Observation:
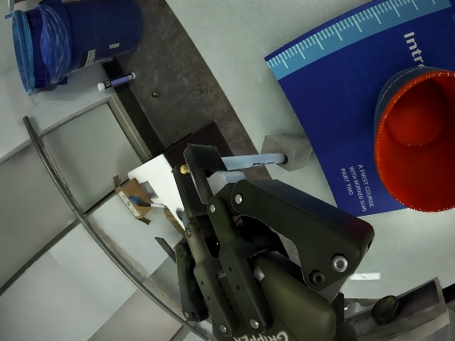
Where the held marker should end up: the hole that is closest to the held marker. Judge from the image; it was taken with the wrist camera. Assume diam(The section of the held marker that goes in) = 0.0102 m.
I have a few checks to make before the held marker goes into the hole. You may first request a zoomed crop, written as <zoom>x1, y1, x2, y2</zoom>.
<zoom>230, 100, 330, 200</zoom>
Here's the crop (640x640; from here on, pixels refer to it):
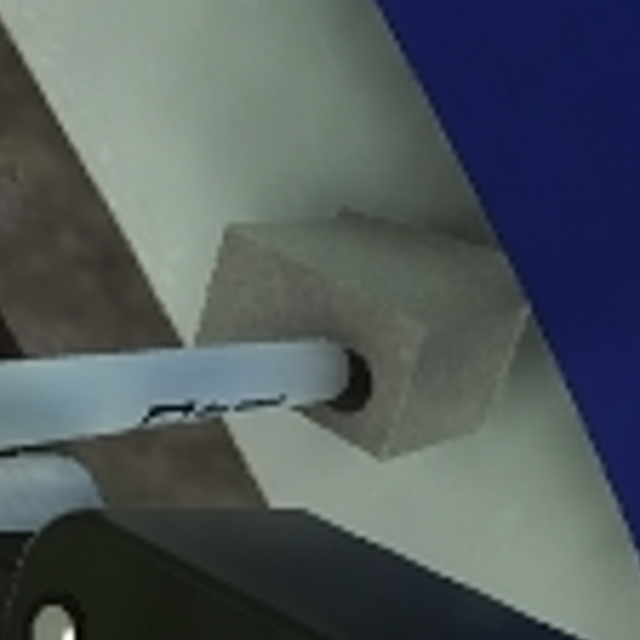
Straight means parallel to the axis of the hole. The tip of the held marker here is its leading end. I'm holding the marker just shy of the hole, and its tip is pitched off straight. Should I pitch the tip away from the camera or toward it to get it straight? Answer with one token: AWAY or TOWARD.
TOWARD
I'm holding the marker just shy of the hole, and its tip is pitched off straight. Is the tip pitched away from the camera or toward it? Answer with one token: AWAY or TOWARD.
AWAY
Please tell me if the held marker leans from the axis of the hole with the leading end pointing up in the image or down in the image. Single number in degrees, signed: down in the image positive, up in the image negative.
+2
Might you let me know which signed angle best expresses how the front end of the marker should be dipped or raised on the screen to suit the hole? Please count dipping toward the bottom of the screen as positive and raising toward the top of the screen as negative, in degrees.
-2°
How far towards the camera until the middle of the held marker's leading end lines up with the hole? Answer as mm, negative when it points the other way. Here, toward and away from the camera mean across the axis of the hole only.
+2.8
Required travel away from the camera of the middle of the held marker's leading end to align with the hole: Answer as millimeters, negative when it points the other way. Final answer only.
-2.8
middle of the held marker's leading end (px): (325, 369)
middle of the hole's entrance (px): (345, 381)
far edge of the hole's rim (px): (319, 386)
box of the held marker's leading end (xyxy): [298, 339, 352, 399]
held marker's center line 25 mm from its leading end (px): (251, 377)
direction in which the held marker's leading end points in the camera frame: [0.66, -0.10, 0.74]
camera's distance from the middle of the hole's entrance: 22.9 cm
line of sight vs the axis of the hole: 34°
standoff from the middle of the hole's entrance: 1.2 mm
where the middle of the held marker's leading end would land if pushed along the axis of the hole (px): (329, 368)
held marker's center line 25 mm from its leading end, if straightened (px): (234, 387)
